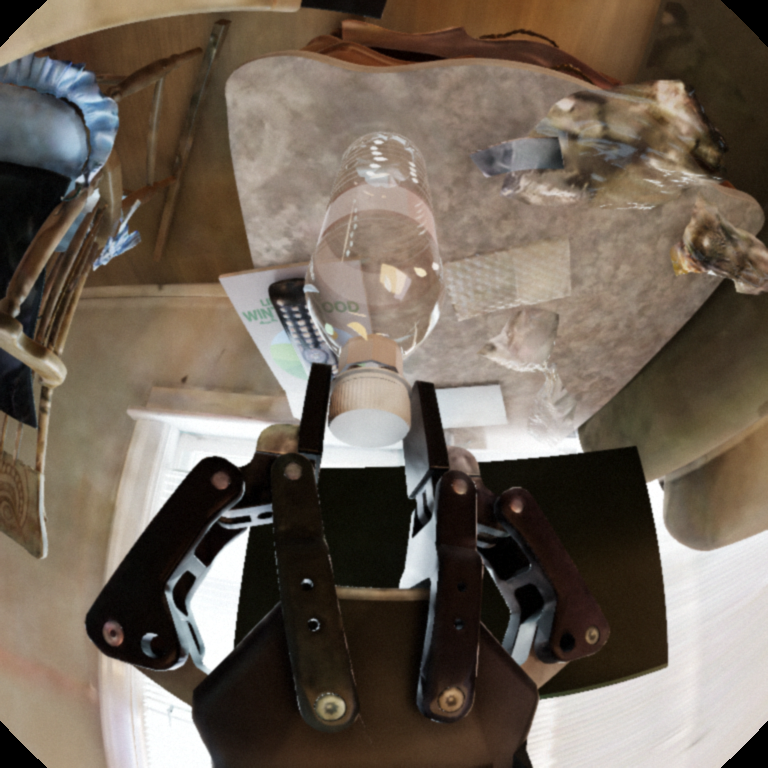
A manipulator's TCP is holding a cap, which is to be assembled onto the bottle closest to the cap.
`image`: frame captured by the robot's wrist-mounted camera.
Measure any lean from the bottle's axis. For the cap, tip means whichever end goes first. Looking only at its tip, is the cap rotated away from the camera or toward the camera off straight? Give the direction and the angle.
Away from the camera, 6°
